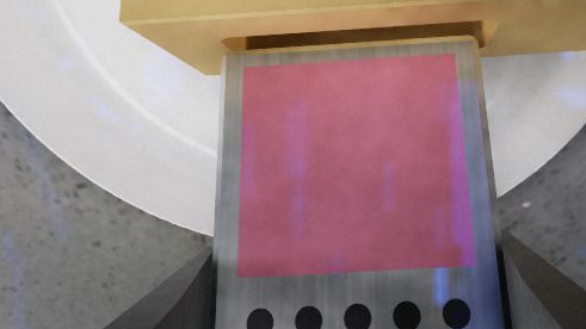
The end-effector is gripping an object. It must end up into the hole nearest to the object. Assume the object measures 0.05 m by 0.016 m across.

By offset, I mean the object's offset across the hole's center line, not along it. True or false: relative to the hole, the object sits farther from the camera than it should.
True
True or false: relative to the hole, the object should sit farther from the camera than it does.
False
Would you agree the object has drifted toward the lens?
No
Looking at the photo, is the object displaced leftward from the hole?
Yes
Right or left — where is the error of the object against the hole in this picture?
Left
